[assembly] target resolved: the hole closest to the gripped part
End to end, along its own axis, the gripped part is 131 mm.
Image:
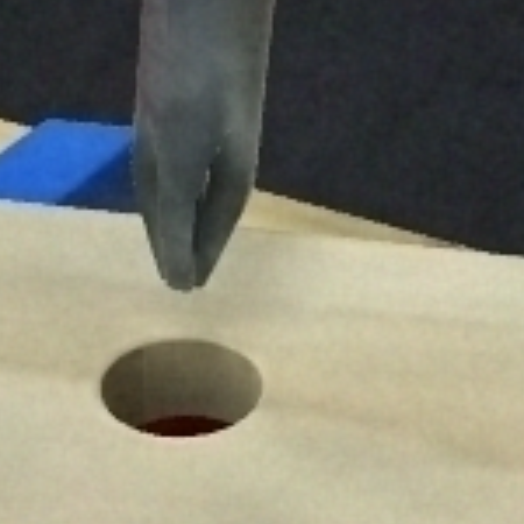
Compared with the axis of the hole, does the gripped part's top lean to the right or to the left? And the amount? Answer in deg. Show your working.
Bottom at (183,278)
20 mm back along its center line: (200,95)
If it were straight, that would be at (176,77)
The difference has a component of 22.7 px to the right
At about 12.31 px/mm, that's 22.7 / 12.31 = 1.8 mm
Its top leans asin(1.8 / 20) = 5° that way, so its bottom points to the left
=> right, 5°
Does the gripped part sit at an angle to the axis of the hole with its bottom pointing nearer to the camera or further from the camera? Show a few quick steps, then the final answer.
If it were straight, the gripped part would be seen about 55° from end-on
It's seen about 48° from end-on
Its top leans 55 - 48 = 7° nearer to the camera, so its bottom points further from the camera
=> further
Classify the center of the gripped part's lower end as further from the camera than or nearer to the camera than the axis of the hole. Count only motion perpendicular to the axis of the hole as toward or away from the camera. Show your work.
Bottom at (183,278), hole at (181,385)
Gap along the axis ≈ 13.6 mm
Pushed straight in, it lands at (188,402)
Its miss has a component of 17.2 px nearer to the camera
Scale that way ≈ 6.72 px/mm
Offset = 17.2 / 6.72 = 2.6 mm
=> nearer
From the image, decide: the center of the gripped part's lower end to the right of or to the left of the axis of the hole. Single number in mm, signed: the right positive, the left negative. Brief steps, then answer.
Bottom at (183,278), hole at (181,385)
Gap along the axis ≈ 13.6 mm
Pushed straight in, it lands at (188,402)
Its miss has a component of 6.1 px to the right
Scale that way ≈ 11.0 px/mm
Offset = 6.1 / 11.0 = 0.6 mm
=> 0.6
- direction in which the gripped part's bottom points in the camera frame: [-0.07, 0.73, 0.68]
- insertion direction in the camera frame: [0.03, 0.81, 0.58]
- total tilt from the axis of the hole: 9°
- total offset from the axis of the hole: 2.6 mm
